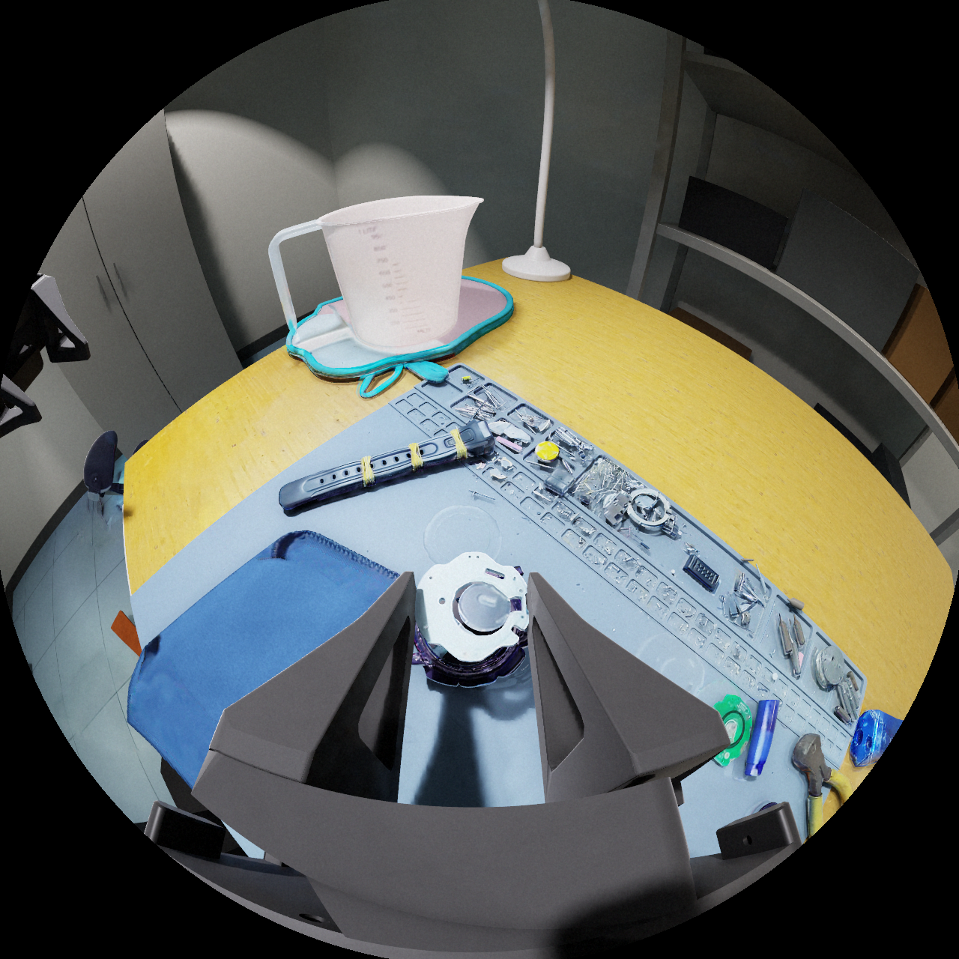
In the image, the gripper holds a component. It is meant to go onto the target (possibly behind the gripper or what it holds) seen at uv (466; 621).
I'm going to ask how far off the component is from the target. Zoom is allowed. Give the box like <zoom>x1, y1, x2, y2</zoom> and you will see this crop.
<zoom>380, 510, 570, 700</zoom>
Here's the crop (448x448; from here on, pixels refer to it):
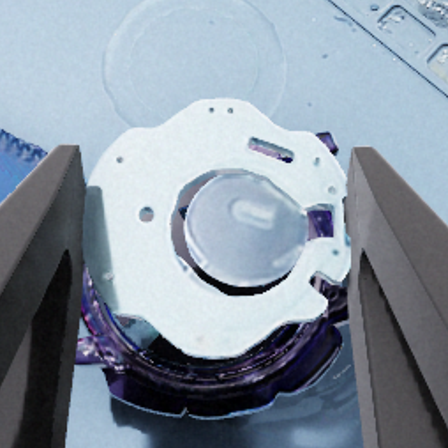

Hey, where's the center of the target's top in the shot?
(204, 263)

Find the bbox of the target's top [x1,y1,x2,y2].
[100, 168, 308, 364]

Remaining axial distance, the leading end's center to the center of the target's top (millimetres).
Unclear when looking along the axis: about 28 to 43 mm. A look from the side would settle it.

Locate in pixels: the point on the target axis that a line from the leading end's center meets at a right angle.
(198, 217)

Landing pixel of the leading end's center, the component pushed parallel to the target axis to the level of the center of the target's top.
(218, 272)

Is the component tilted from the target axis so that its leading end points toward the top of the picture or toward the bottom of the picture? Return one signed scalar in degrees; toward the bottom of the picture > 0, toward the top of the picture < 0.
2

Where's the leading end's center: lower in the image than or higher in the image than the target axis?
lower

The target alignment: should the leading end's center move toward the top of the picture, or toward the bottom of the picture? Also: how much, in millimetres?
up, 1.5 mm
